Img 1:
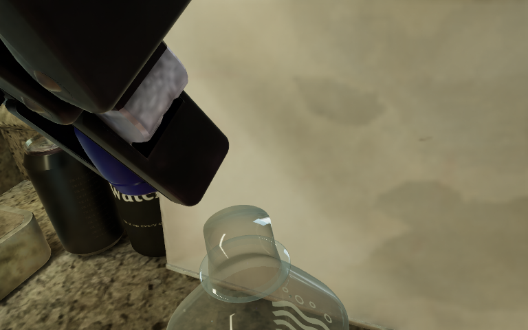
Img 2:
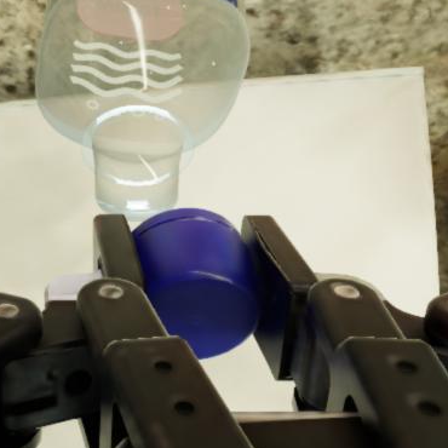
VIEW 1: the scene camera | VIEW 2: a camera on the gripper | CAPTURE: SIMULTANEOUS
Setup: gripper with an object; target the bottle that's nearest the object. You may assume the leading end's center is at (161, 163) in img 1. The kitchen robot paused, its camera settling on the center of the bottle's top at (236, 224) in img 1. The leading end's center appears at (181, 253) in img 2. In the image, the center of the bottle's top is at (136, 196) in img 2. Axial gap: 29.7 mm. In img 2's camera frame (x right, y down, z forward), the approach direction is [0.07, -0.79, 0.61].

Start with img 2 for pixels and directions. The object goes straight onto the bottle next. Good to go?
No. Tilt the object's back end 6° to the left and 12° further from the camera, pivoting on its leading end. Move the object 11.2 mm to the left and 14.7 mm further from the camera. Then push it straight on.
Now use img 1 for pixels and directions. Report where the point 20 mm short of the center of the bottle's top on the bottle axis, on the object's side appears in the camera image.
(227, 173)
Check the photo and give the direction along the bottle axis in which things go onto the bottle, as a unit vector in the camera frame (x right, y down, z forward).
[0.12, 0.87, 0.49]
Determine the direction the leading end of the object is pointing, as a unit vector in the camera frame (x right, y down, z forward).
[0.32, 0.76, 0.56]
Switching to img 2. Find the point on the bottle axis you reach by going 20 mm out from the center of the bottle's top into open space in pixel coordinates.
(135, 255)
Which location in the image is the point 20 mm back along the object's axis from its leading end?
(194, 315)
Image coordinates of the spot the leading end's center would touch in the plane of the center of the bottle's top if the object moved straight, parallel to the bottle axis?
(178, 159)
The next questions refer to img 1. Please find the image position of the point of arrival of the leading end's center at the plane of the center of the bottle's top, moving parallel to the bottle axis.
(183, 242)
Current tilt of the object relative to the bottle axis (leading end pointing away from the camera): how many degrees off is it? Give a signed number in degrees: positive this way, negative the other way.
+4
